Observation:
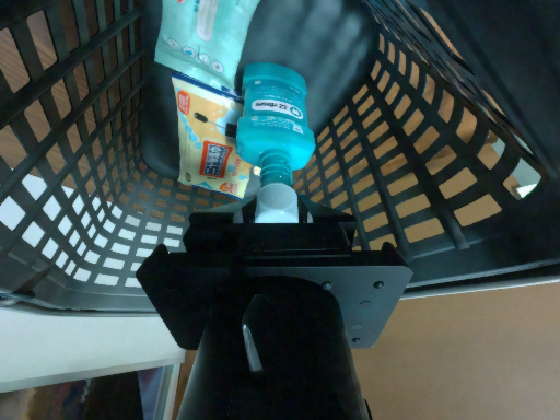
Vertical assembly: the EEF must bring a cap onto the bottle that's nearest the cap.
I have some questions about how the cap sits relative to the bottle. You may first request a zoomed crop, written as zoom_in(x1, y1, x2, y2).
zoom_in(220, 150, 330, 260)
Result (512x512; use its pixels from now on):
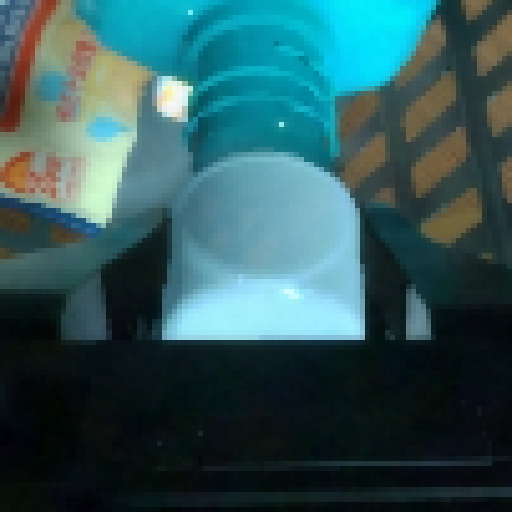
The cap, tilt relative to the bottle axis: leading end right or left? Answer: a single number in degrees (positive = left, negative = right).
-1
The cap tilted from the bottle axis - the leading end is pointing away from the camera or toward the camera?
away
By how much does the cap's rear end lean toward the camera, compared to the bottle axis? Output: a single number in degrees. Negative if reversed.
12
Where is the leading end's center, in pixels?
(263, 213)
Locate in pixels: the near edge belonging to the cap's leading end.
(262, 150)
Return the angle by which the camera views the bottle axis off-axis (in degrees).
54
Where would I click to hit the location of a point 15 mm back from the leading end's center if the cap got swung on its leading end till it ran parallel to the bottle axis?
(264, 284)
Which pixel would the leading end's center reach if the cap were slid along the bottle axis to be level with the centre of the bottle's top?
(262, 179)
